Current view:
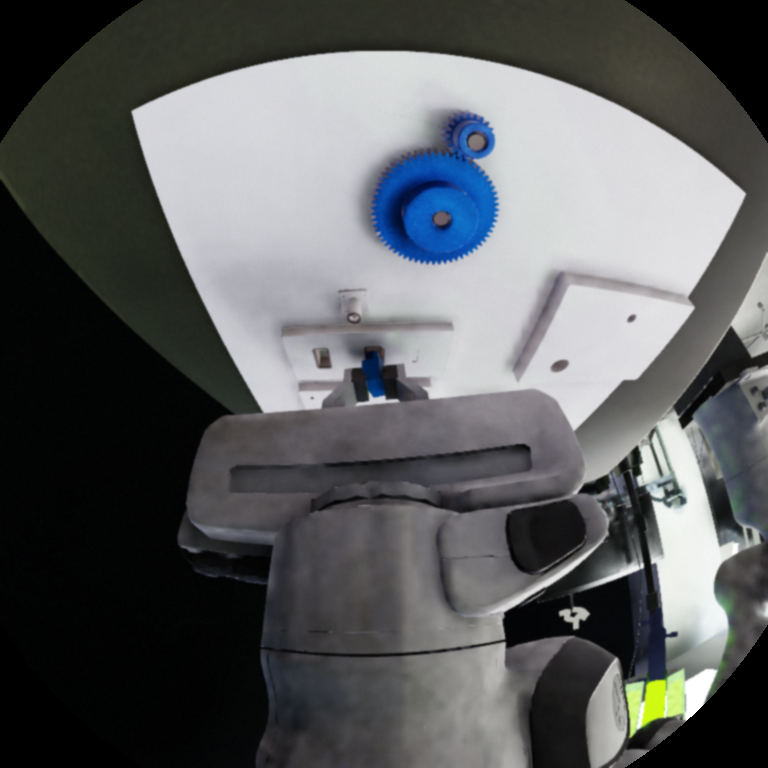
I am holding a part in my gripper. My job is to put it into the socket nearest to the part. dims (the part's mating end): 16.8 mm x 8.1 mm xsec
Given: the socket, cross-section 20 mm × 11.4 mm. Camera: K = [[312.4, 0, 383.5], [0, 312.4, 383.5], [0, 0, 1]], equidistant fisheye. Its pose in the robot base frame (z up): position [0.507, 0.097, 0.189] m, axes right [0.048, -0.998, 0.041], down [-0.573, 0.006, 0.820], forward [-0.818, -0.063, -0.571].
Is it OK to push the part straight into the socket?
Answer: No. Turn the part 19° clockwise, as seen from its tail end. Then push it straight in.
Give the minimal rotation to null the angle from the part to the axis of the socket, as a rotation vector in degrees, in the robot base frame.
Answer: [-1, 0, 0]
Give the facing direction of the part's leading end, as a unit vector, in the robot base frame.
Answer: [0.00, 0.02, -1.00]
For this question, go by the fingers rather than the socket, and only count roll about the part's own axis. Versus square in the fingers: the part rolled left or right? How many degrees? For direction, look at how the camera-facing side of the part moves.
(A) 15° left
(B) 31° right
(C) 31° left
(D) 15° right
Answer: A
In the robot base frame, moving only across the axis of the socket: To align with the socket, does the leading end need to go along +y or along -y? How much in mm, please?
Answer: 0.0 mm
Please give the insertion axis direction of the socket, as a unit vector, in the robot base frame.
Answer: [0.00, 0.00, -1.00]
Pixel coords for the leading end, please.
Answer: (375, 358)
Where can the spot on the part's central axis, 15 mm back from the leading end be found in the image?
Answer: (376, 375)
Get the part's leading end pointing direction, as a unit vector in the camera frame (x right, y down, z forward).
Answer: [-0.06, -0.82, 0.57]
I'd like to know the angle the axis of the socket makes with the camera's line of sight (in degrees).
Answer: 50
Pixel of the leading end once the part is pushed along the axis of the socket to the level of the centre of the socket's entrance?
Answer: (375, 357)
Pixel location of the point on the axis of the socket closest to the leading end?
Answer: (375, 357)
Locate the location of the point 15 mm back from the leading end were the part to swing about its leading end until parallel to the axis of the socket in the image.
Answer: (375, 375)
